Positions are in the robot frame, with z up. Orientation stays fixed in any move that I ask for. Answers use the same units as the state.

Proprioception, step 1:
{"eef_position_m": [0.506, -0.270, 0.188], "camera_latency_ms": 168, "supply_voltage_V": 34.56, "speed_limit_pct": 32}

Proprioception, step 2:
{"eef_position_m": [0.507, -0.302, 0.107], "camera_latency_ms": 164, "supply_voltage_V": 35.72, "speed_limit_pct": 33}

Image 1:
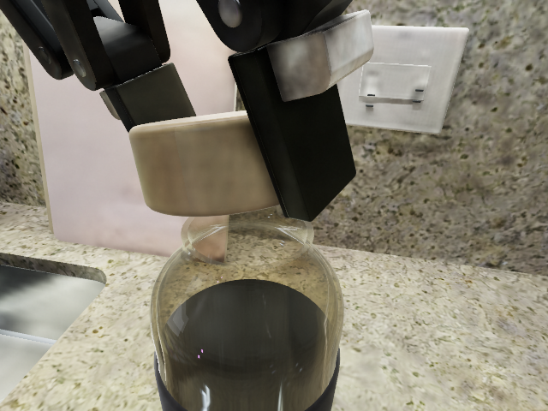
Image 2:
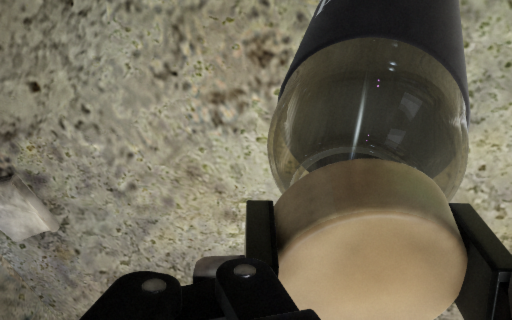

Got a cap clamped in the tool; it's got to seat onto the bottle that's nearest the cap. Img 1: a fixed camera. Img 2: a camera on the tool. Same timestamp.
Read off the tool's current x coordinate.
0.507 m
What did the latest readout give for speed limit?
33%
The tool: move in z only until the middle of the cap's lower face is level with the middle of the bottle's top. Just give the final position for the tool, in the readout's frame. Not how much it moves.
[0.507, -0.302, 0.093]
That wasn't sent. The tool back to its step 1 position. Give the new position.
[0.506, -0.270, 0.188]
